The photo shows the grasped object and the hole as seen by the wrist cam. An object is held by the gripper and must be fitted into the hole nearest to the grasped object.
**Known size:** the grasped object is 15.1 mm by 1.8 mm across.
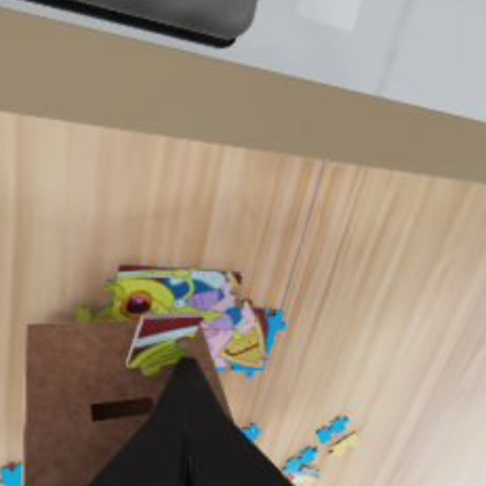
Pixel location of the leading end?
[149, 372]
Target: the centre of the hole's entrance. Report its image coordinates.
[123, 408]
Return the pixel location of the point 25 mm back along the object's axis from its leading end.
[173, 315]
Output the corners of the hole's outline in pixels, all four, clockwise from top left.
[90, 404], [151, 397], [154, 413], [92, 421]
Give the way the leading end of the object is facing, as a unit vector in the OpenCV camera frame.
[-0.31, 0.73, 0.61]
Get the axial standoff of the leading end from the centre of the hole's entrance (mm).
17.1 mm
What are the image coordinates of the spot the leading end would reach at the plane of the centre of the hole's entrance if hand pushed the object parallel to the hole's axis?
[137, 402]
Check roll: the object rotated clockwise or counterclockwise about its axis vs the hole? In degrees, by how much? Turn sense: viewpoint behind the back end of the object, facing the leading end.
0°
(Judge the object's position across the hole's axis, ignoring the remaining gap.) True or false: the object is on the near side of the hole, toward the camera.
False
